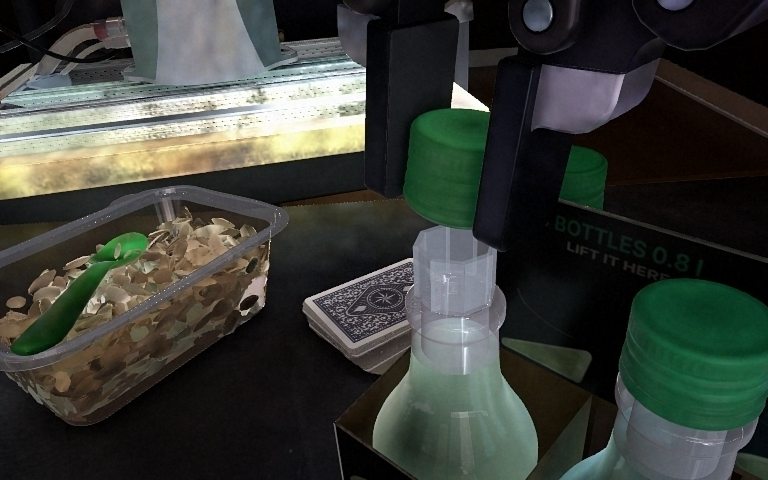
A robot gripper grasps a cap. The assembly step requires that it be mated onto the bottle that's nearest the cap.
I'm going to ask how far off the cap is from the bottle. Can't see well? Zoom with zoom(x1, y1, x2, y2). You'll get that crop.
zoom(320, 70, 560, 310)
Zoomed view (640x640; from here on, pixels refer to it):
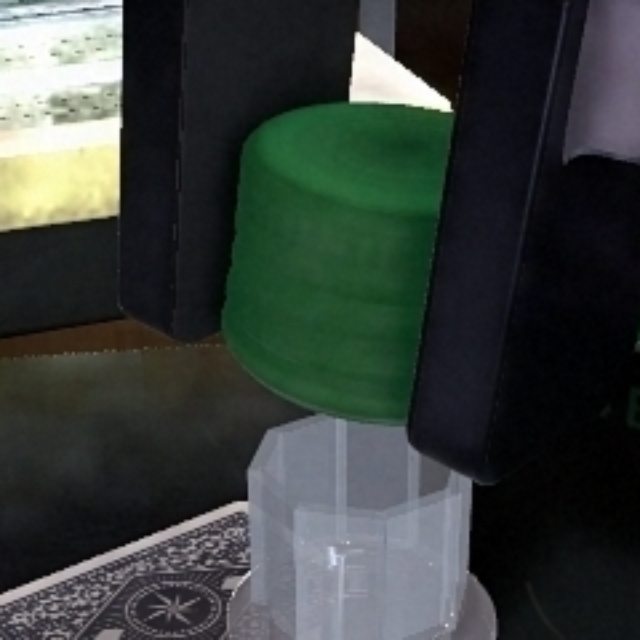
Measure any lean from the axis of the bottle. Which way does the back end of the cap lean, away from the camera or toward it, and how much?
Toward the camera, 2 degrees.
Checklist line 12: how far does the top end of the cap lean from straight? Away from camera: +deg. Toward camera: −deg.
-2°
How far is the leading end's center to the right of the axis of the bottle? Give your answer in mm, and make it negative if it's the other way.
1
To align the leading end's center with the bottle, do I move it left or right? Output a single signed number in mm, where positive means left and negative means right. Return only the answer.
1
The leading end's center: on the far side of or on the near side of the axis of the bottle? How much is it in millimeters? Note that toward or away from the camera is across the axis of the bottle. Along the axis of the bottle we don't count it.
3 mm to the near side
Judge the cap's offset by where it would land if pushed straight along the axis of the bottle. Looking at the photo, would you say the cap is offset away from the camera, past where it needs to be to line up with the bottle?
No
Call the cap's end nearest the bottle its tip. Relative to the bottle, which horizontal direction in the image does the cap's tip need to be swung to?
Right
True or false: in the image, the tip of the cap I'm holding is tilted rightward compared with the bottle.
False
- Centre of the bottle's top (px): (361, 460)
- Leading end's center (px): (372, 356)
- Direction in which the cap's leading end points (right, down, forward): [-0.06, 0.84, 0.53]
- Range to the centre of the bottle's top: 13.9 cm
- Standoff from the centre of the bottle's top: 12 mm
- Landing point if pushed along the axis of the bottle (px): (371, 479)
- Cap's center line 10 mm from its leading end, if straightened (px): (374, 243)
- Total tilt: 7°
